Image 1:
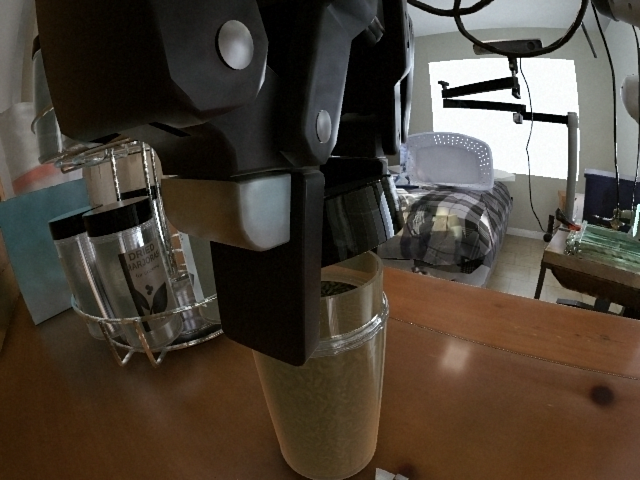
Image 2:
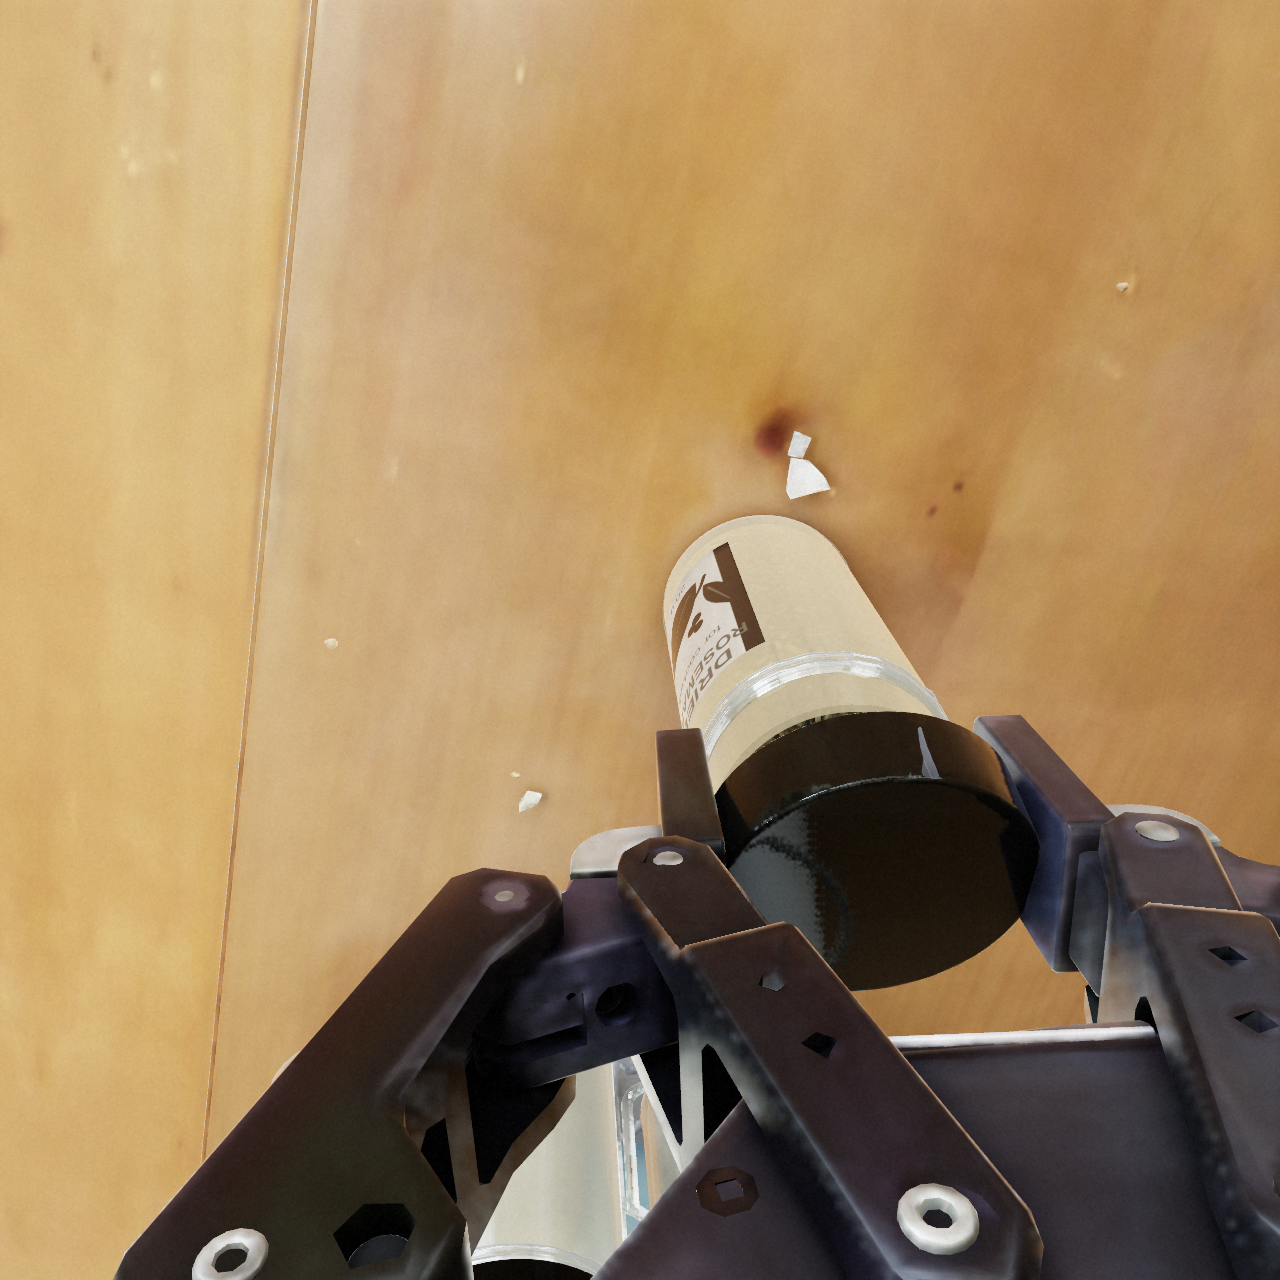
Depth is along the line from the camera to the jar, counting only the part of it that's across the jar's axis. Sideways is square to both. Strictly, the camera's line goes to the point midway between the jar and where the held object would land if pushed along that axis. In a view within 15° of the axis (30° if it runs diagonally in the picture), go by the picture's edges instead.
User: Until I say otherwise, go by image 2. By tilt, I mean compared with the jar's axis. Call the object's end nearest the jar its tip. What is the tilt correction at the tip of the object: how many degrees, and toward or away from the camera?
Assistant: 13.6° away from the camera
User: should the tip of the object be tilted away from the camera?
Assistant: yes
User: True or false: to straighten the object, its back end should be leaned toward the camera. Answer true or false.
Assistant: true
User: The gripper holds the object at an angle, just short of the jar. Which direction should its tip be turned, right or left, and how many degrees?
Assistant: Left, 4.7 degrees
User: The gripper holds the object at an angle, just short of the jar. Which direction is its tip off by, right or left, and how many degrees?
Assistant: Right, 4.7 degrees
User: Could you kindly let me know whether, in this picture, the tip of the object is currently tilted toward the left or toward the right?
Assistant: The tip is tilted toward the right.
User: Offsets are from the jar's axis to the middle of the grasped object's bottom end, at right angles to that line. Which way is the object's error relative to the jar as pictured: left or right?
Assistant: Right
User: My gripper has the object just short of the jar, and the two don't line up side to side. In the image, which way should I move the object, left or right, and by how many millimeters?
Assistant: Left, 1.7 mm
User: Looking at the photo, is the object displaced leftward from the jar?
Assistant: No
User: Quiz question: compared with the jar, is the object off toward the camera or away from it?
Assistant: Toward it
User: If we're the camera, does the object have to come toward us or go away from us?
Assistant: away from us
